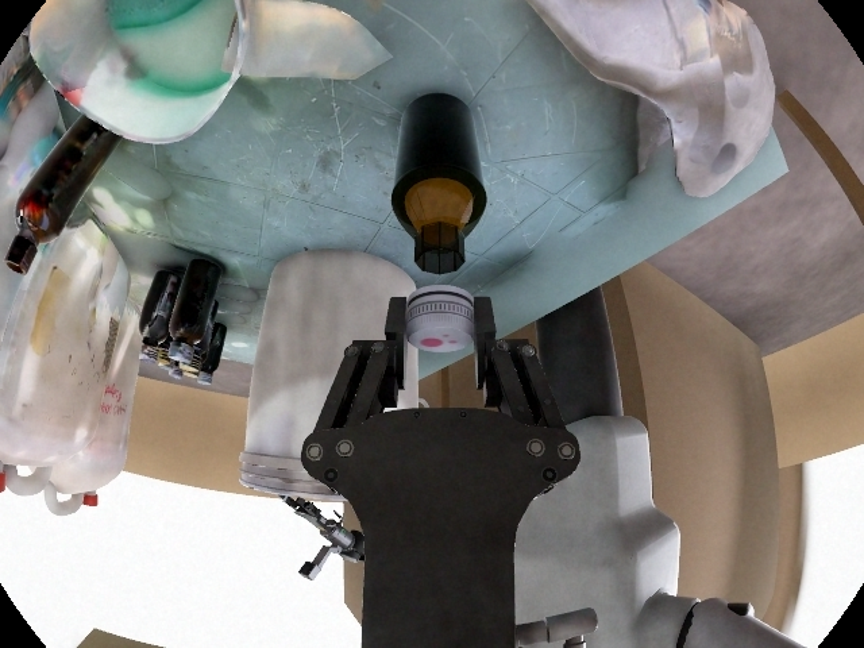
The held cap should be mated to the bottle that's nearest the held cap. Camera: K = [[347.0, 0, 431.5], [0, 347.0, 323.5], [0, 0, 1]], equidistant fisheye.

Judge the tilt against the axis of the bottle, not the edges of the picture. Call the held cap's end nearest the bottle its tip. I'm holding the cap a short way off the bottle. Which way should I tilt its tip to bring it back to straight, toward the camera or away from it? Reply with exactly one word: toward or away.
toward
